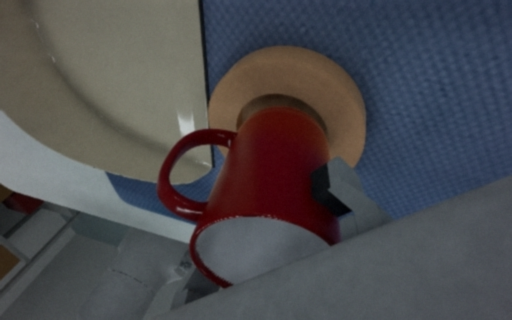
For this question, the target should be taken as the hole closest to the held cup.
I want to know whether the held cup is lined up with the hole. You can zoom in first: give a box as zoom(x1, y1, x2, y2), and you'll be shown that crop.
zoom(190, 20, 490, 320)
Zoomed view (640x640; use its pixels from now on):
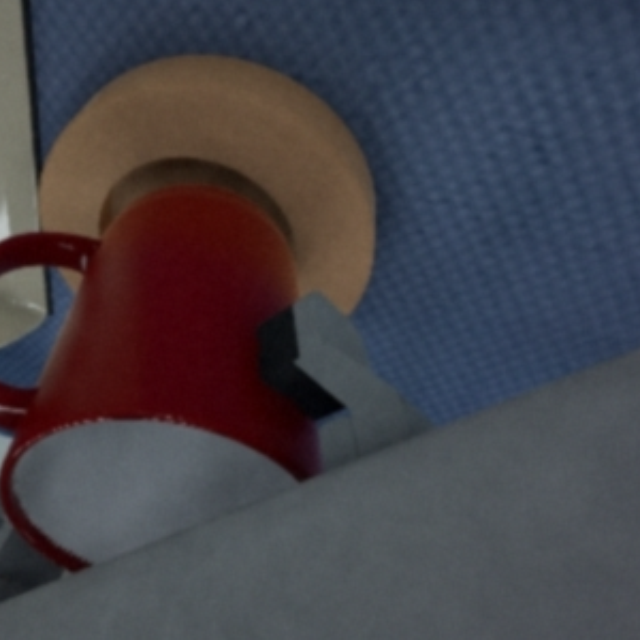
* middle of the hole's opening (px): x=192, y=248
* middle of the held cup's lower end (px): x=194, y=264
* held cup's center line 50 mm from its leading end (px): x=179, y=370
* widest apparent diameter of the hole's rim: 201 px
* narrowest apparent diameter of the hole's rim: 158 px
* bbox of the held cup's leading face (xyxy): [105, 182, 288, 333]
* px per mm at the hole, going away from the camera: 2.3
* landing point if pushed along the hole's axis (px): x=200, y=249
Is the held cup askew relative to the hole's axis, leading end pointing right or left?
left
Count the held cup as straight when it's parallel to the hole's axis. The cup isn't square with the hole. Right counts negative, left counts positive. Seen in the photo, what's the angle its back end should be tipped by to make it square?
8°
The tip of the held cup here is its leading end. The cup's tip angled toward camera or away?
away
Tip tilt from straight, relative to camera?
6° away from the camera.
